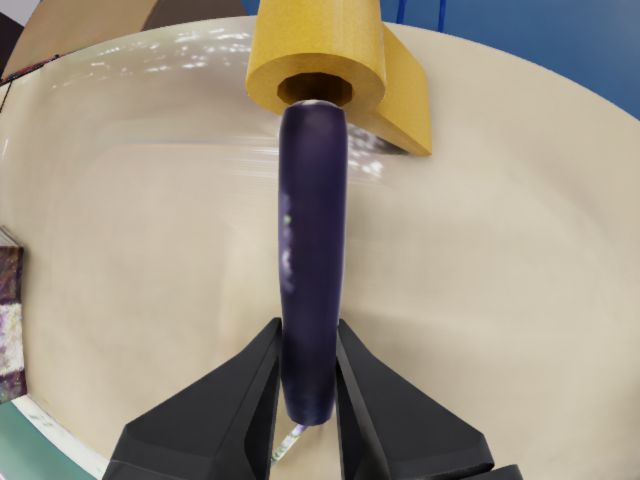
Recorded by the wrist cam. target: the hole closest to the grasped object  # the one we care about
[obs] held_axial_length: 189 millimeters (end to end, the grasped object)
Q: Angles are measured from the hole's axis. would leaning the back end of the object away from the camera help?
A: no
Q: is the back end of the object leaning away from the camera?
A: yes
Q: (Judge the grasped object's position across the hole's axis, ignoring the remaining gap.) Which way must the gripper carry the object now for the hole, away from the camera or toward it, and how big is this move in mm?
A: Toward the camera, 3.9 mm.
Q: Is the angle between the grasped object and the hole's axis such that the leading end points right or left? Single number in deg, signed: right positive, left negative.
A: -0.6
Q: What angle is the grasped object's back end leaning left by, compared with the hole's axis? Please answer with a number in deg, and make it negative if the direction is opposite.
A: -0.6
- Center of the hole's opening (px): [315, 93]
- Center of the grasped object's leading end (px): [314, 104]
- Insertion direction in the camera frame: [0.03, -1.00, 0.02]
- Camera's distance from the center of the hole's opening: 9.6 cm
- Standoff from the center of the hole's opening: 2.2 mm
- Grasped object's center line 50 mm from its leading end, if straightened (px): [308, 262]
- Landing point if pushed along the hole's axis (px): [314, 98]
